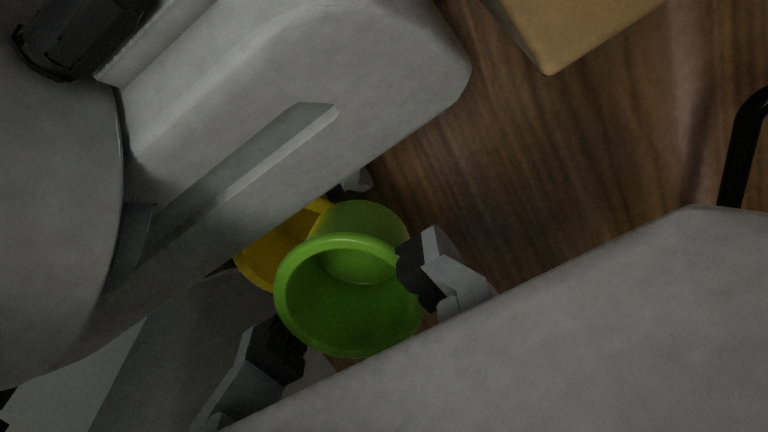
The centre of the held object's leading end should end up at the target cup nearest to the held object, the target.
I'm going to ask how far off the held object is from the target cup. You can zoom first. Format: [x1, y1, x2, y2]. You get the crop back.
[190, 0, 580, 390]
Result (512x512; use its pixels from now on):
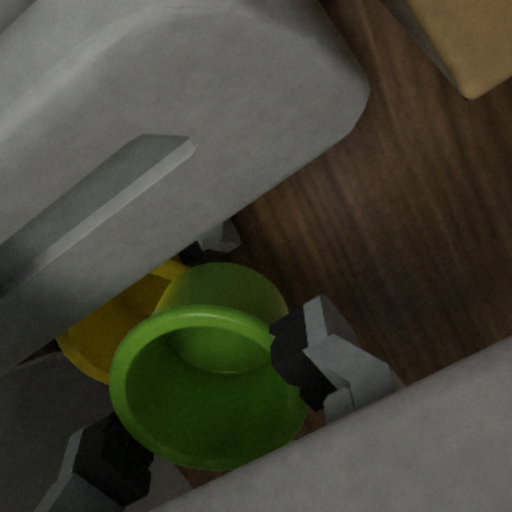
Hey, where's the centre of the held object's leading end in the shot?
(223,320)
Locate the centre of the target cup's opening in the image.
(139,331)
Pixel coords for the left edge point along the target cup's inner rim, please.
(67,321)
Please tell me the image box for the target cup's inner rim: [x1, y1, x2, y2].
[67, 272, 210, 382]
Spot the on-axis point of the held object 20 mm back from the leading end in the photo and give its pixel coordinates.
(215,358)
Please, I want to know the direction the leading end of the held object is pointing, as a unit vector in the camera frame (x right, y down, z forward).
[0.07, -0.47, 0.88]
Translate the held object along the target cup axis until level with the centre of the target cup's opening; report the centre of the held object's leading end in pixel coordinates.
(224,311)
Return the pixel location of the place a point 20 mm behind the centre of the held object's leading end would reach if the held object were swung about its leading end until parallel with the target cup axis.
(221,365)
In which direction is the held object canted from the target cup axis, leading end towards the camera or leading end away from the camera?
Away
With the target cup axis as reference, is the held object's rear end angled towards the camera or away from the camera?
Towards
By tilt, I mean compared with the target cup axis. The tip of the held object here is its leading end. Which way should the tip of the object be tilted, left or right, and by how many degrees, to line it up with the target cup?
Left, 5 degrees
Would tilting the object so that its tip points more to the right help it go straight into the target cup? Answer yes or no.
no
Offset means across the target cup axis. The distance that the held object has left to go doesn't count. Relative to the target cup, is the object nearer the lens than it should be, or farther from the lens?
Nearer
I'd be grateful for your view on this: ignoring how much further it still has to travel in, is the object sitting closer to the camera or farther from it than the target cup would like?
closer
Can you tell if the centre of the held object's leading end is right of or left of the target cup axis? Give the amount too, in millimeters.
25.1 mm right
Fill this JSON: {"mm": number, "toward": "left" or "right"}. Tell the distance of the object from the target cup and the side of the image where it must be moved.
{"mm": 25.1, "toward": "left"}
